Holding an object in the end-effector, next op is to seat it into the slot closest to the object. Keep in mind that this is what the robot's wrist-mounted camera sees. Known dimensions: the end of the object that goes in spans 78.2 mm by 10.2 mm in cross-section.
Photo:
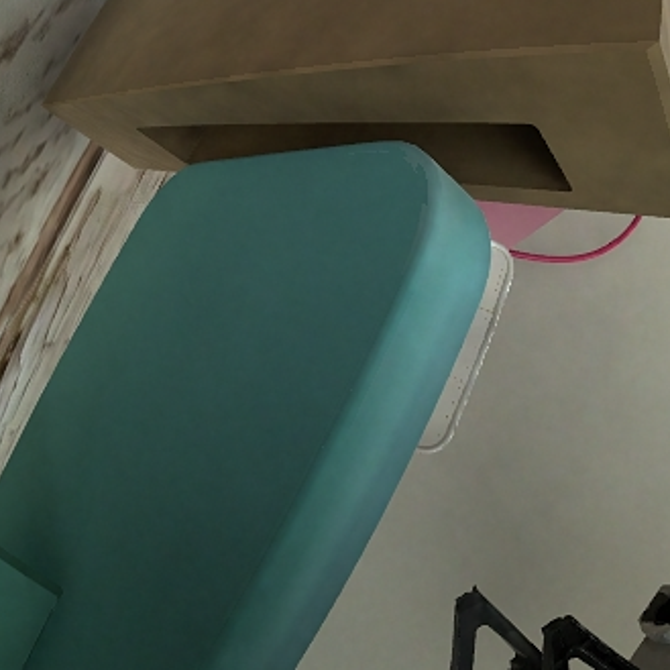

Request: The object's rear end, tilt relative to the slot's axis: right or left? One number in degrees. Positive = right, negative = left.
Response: -4

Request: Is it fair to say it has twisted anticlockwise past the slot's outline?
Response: Yes

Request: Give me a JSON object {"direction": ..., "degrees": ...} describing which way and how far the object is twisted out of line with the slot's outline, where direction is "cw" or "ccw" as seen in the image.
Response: {"direction": "ccw", "degrees": 11}

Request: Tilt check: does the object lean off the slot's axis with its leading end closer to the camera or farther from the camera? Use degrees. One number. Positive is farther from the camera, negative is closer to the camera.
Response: 1

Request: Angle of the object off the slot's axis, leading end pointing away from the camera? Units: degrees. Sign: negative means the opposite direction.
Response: 1

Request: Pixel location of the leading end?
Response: [288, 171]

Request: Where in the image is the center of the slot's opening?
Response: [295, 149]

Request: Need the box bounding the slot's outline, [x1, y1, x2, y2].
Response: [133, 122, 574, 192]

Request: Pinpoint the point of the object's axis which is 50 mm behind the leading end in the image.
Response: [126, 474]

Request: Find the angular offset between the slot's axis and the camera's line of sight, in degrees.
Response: 70°

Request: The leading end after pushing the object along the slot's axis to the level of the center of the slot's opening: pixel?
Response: [298, 148]
